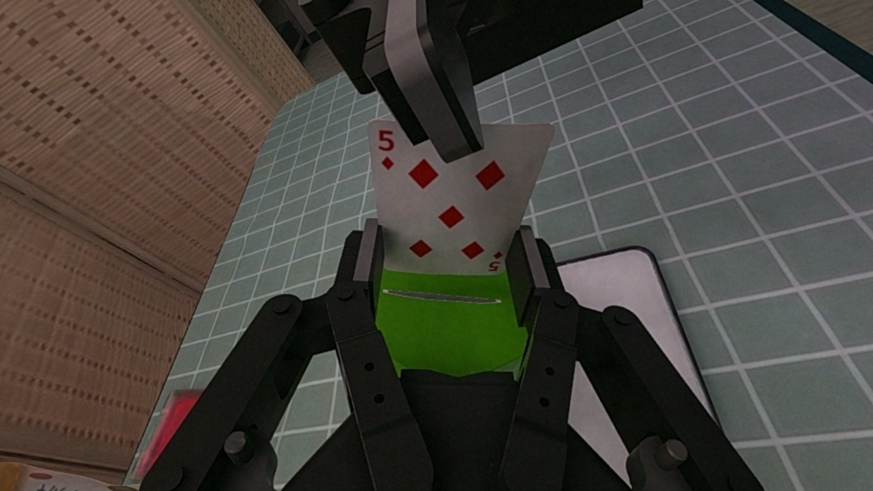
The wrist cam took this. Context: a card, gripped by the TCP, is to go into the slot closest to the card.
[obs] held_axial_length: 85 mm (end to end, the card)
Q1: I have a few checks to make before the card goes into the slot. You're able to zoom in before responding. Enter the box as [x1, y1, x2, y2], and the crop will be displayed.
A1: [290, 90, 600, 400]
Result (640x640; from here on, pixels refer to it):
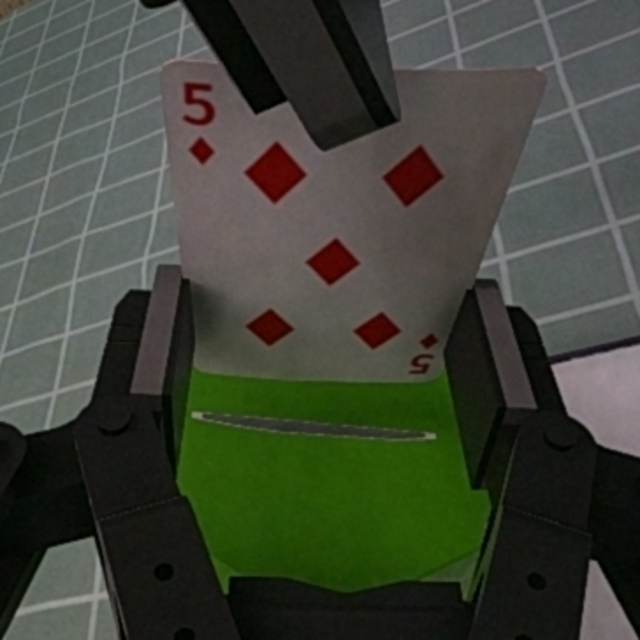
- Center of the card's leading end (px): (316, 378)
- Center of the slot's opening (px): (316, 429)
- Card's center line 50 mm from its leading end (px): (336, 233)
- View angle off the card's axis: 31°
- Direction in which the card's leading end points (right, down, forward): [-0.06, 0.56, 0.82]
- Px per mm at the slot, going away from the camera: 3.0
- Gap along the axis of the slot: 24 mm
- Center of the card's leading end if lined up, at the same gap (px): (333, 360)
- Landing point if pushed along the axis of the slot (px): (300, 446)
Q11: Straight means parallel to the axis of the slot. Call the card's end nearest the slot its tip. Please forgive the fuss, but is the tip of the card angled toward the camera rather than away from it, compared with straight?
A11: No
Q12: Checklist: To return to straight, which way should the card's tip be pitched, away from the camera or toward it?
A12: The tip should be pitched 14° toward the camera.
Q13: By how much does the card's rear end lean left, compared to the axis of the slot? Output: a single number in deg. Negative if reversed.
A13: 3
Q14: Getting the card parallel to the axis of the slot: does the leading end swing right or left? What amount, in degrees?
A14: Left, 3°
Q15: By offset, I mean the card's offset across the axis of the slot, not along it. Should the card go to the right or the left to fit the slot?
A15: It should go to the right.
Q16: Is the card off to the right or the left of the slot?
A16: It's off to the left.
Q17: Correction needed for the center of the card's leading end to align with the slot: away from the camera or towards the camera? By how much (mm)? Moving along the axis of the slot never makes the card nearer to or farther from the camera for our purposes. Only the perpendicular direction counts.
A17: Away, 7 mm
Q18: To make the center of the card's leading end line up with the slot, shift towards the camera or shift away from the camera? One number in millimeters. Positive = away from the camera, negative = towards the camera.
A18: 7
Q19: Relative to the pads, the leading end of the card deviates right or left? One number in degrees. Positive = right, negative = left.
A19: 0
